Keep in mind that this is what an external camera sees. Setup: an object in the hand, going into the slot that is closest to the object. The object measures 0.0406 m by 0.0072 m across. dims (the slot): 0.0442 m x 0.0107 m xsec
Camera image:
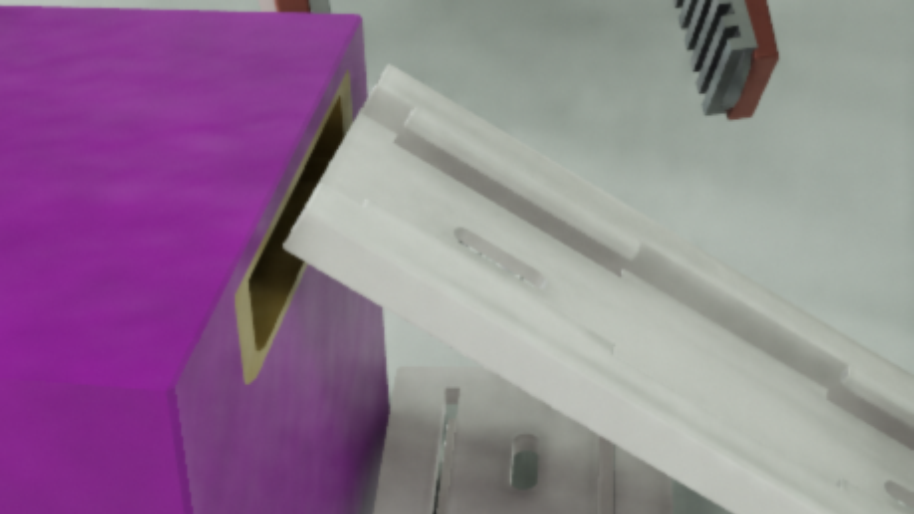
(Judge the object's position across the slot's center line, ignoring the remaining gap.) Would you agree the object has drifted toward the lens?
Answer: No

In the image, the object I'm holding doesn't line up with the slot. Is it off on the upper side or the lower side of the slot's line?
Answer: upper

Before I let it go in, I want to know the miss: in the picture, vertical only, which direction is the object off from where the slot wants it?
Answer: Up

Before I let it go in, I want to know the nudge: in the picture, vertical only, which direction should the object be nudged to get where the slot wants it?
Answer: Down

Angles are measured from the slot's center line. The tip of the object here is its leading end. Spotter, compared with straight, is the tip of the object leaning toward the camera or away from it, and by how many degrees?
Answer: Toward the camera, 14.3°

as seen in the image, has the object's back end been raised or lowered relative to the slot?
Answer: it's been lowered.

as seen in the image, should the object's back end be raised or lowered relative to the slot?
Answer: it should be raised.

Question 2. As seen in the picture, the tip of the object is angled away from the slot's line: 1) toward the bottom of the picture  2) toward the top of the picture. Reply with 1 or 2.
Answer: 2
